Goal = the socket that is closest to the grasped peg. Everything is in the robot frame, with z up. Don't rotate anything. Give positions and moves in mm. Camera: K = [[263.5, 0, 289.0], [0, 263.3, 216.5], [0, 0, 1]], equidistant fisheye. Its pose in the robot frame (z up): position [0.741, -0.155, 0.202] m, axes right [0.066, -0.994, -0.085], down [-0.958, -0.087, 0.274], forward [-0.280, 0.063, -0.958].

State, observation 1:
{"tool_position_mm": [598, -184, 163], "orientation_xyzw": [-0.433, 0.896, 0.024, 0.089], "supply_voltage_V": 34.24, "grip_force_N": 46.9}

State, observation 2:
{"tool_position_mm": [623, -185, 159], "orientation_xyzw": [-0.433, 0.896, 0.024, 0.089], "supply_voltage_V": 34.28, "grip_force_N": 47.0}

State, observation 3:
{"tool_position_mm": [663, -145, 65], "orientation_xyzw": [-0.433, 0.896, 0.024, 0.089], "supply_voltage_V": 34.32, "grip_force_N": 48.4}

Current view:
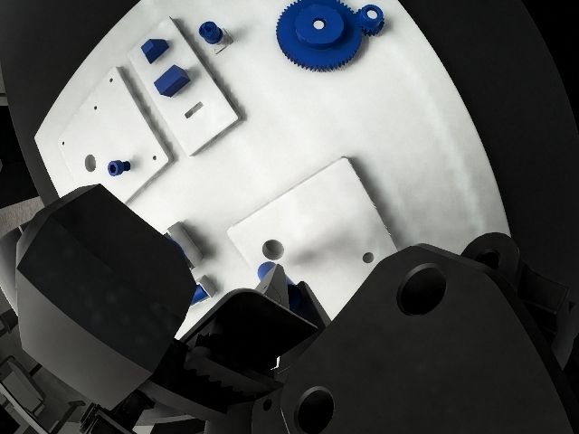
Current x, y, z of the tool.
[663, -145, 65]

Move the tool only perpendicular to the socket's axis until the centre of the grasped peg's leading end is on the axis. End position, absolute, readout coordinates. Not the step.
[672, -145, 65]

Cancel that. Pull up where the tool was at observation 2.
[623, -185, 159]
